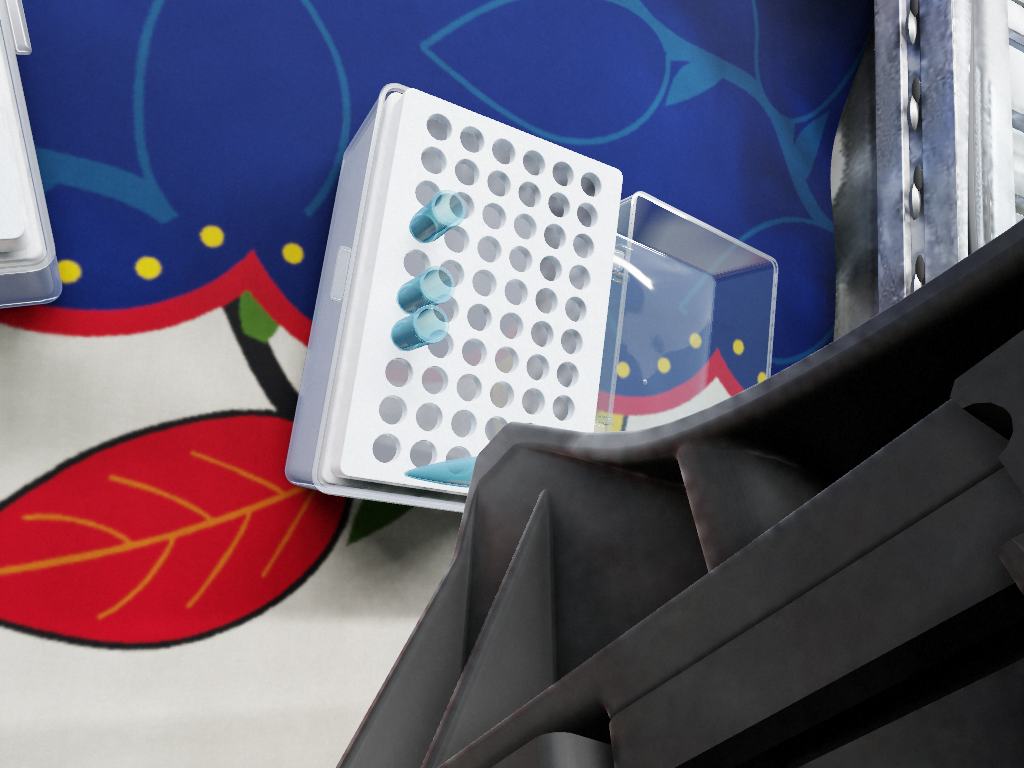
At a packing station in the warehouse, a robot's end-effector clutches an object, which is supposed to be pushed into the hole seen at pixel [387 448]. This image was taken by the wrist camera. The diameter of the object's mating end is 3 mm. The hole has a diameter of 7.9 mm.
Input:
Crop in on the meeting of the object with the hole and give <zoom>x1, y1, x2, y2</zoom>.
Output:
<zoom>340, 410, 460, 530</zoom>
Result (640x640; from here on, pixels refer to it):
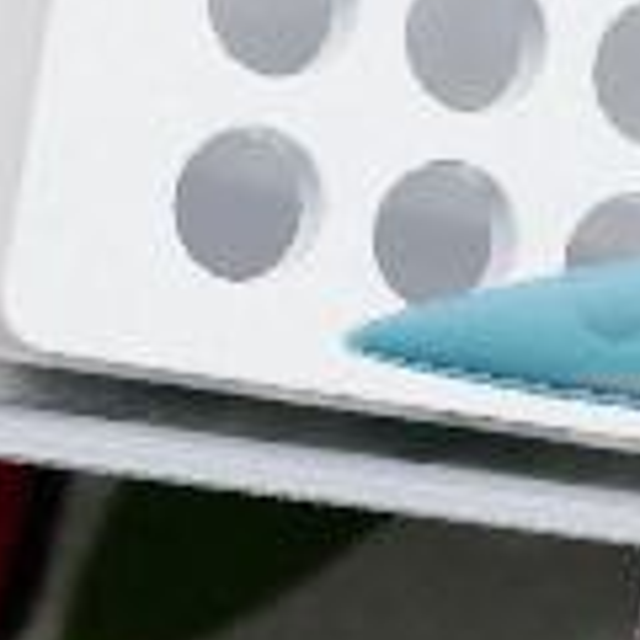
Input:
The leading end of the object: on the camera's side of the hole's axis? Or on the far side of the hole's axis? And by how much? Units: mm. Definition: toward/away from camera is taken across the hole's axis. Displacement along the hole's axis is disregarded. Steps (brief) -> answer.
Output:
Leading end at (355, 339), hole at (251, 206)
Gap along the axis ≈ 3.4 mm
Pushed straight in, it lands at (333, 339)
Its miss has a component of 82.8 px away from the camera
Scale that way ≈ 19.05 px/mm
Offset = 82.8 / 19.05 = 4.3 mm
Answer: 4.3 mm to the far side
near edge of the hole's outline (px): (174, 206)
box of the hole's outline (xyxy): [175, 128, 324, 284]
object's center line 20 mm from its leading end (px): (507, 337)
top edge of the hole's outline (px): (251, 127)
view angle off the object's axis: 20°
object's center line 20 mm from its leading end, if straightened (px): (503, 344)
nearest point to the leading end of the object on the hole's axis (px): (272, 205)
